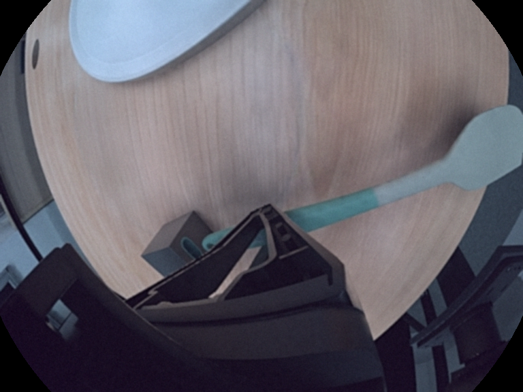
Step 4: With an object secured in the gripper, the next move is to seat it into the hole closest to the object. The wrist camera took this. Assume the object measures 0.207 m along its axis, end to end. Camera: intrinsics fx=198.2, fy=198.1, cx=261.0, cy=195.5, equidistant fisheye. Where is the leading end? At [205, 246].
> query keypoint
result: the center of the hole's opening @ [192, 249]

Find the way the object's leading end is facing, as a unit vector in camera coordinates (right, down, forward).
[-0.83, 0.32, 0.45]

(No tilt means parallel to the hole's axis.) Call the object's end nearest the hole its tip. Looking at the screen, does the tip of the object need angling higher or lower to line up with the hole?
Lower

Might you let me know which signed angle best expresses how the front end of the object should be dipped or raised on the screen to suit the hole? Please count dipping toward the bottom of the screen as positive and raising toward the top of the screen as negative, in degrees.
+2°

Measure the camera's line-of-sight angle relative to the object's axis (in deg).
43

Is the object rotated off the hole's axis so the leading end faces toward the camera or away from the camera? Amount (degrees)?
1 degree away

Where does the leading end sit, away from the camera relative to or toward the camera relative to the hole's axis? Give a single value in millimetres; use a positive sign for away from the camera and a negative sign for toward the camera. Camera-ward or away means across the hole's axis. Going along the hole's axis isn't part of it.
3.9

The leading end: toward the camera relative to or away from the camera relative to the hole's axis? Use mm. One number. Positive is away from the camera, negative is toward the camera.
3.9

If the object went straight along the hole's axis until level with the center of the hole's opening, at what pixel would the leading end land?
[196, 249]

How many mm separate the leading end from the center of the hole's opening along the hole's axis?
9.3 mm

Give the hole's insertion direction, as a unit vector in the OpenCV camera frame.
[-0.83, 0.35, 0.44]

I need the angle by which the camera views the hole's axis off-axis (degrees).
40
